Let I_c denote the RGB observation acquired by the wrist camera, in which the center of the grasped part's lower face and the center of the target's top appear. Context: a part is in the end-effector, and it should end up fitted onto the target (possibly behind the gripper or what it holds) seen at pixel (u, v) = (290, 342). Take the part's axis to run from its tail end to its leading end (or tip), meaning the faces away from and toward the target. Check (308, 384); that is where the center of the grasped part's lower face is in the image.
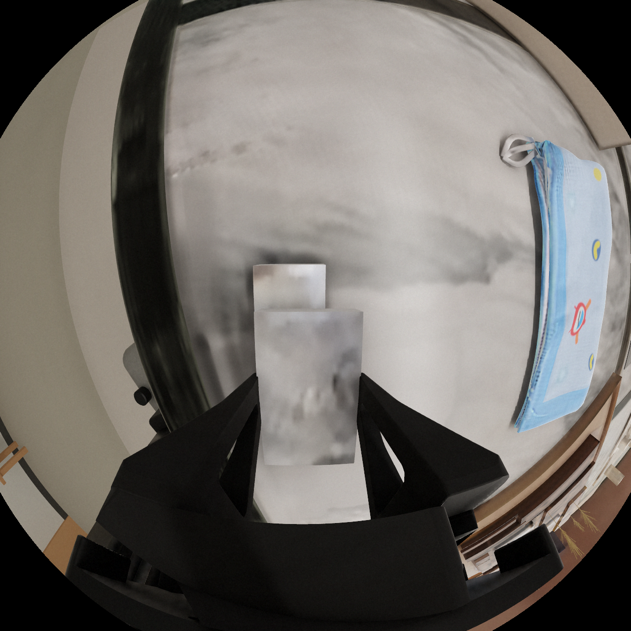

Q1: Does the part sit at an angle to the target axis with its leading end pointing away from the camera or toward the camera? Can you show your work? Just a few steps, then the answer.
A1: If it were straight, the part would be seen about 29° from end-on
It's seen about 22° from end-on
Its tail end leans 29 - 22 = 7° toward the camera, so its leading end points away from the camera
Answer: Away

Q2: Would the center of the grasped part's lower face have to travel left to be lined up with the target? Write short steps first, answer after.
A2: Leading end at (308, 384), target at (290, 342)
Gap along the axis ≈ 7.7 mm
Pushed straight on, it lands at (308, 377)
Its miss has a component of 20.3 px right
Scale that way ≈ 1.93 px/mm
Offset = 20.3 / 1.93 = 10.5 mm
Answer: Yes

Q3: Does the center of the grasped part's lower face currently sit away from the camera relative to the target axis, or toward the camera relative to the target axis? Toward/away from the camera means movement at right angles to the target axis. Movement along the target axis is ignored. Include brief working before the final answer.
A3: Leading end at (308, 384), target at (290, 342)
Gap along the axis ≈ 7.7 mm
Pushed straight on, it lands at (308, 377)
Its miss has a component of 33.6 px away from the camera
Scale that way ≈ 1.76 px/mm
Offset = 33.6 / 1.76 = 19.1 mm
Answer: Away

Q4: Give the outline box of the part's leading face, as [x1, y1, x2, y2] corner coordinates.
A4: [261, 308, 355, 445]

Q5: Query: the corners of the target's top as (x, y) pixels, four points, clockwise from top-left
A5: (252, 265), (326, 264), (323, 407), (261, 406)

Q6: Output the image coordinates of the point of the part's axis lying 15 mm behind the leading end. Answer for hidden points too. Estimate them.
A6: (308, 397)

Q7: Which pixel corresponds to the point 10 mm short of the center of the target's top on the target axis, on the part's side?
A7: (288, 350)

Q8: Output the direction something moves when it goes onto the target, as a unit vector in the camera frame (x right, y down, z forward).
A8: [-0.04, -0.23, 0.97]

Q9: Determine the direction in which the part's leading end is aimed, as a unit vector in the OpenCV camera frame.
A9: [-0.04, -0.11, 0.99]
